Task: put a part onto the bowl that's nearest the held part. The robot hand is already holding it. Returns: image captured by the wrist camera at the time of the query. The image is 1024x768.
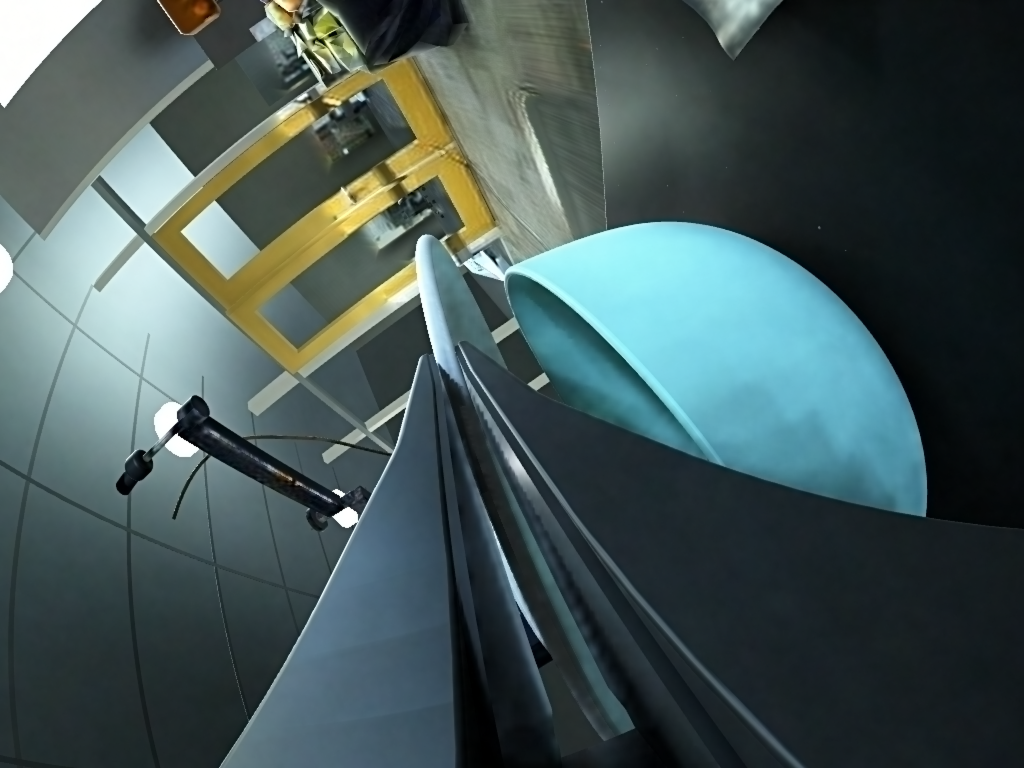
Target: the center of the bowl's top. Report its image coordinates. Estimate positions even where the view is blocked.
[652, 497]
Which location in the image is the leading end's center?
[545, 487]
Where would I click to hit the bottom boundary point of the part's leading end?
[636, 716]
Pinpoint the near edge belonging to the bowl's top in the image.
[734, 489]
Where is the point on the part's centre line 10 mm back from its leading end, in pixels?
[519, 497]
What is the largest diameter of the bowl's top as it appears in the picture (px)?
537
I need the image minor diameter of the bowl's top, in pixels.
91
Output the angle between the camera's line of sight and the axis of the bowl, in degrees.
83
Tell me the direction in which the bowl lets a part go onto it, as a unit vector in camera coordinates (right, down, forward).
[0.82, -0.57, 0.02]
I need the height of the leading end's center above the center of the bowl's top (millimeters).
28
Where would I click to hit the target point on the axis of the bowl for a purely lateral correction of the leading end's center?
[584, 546]
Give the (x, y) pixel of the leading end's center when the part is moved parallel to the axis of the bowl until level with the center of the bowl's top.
[607, 443]
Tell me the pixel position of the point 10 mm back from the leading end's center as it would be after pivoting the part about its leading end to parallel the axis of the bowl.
[522, 503]
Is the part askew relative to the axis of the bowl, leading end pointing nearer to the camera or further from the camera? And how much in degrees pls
0 degrees
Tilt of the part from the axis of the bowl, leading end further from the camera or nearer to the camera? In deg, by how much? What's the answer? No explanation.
0 degrees
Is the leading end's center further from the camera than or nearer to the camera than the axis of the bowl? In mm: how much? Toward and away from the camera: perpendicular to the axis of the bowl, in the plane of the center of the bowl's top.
Hard to tell from this view: somewhere between 6 mm further and 16 mm further. A closer look or another angle would help.
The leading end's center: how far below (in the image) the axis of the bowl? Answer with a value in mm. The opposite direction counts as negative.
-25
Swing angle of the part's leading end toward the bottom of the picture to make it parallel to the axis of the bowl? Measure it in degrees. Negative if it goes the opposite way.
-13
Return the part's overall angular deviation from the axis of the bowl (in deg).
13
